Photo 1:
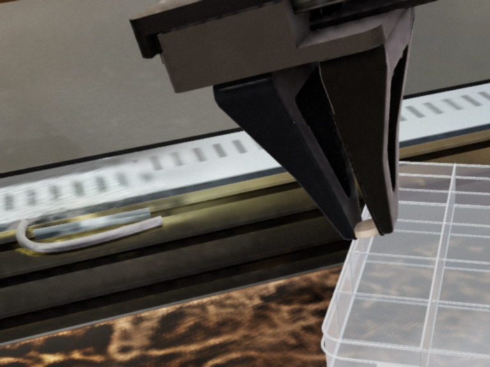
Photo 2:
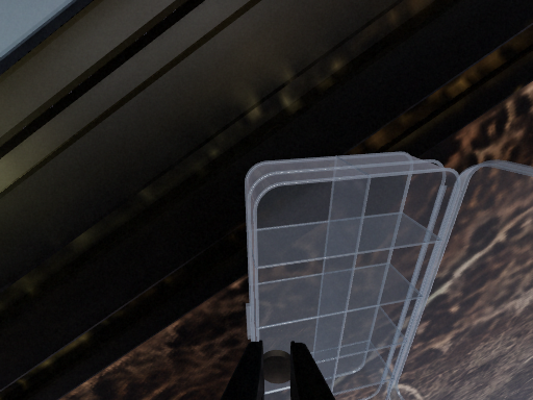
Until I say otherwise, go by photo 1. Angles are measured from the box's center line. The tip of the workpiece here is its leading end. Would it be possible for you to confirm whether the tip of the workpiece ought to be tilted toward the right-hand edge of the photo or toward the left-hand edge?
It ought to be tilted toward the left-hand edge.

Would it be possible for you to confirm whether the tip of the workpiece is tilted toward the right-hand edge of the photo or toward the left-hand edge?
It is tilted toward the right-hand edge.

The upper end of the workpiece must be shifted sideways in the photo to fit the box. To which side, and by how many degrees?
Right, 13°

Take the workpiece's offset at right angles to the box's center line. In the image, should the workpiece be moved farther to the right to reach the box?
Yes

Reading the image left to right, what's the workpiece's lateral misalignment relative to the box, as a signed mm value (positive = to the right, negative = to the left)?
-9.7 mm

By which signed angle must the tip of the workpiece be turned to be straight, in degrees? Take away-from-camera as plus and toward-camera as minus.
+12°
